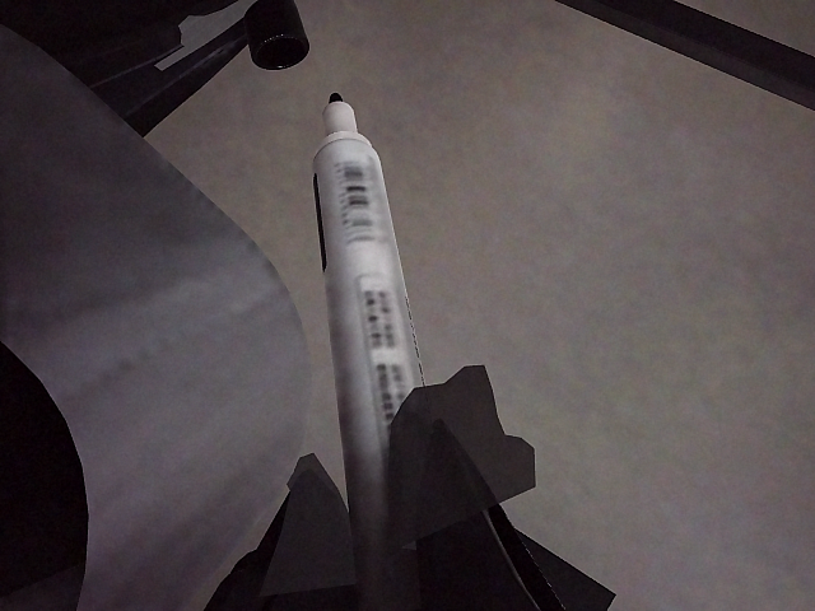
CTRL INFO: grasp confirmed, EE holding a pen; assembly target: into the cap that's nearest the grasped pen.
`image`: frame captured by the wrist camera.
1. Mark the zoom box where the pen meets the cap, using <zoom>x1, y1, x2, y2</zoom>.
<zoom>210, 0, 450, 240</zoom>
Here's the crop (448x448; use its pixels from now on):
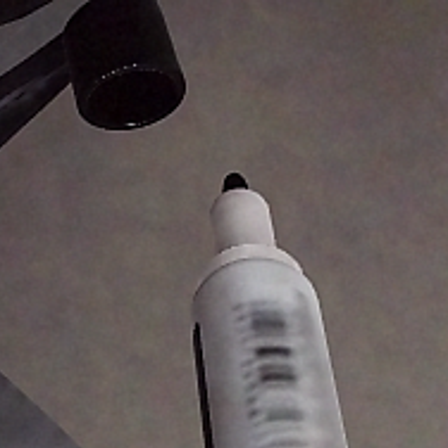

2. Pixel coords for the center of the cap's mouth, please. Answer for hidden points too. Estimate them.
(132, 99)

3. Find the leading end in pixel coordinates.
(233, 177)

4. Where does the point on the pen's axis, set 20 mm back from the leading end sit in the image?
(248, 273)

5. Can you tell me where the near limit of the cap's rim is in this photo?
(124, 74)

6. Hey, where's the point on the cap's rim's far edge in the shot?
(140, 123)

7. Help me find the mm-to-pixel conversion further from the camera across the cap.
4.4

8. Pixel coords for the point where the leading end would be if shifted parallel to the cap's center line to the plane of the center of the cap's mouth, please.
(204, 80)

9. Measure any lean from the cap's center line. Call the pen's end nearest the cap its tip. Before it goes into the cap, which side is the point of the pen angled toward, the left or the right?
It's angled toward the right.

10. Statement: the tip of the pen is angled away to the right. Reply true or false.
true

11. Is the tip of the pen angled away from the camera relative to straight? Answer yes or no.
yes

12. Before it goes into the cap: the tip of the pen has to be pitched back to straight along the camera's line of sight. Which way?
Toward the lens
